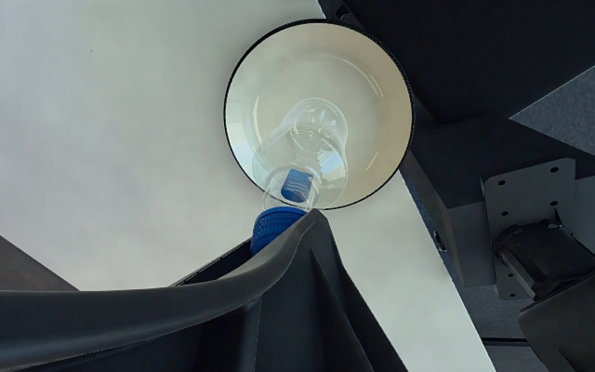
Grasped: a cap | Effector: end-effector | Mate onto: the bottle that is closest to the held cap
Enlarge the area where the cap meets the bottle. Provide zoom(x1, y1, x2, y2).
zoom(260, 180, 360, 280)
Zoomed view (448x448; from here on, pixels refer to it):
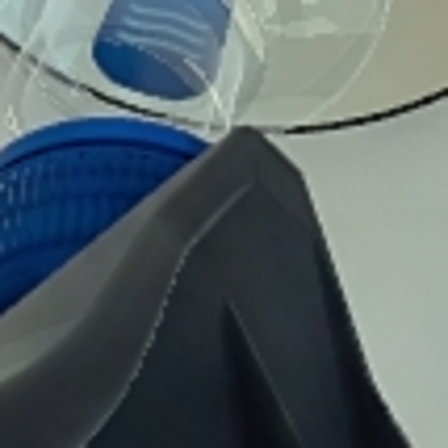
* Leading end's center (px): [115, 210]
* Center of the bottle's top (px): [112, 123]
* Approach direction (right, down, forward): [0.18, -0.51, 0.84]
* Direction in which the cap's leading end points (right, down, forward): [0.02, -0.68, 0.73]
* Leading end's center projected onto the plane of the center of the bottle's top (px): [128, 170]
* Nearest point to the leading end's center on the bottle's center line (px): [97, 161]

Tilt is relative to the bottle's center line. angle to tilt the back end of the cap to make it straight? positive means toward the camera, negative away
+8.4°

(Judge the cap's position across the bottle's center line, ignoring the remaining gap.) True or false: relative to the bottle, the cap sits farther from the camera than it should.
True

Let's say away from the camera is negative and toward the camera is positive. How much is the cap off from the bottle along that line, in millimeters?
-6.0 mm

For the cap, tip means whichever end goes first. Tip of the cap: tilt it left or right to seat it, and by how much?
Right by 12.2°

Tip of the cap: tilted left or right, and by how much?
Left by 12.2°
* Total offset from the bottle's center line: 7.0 mm
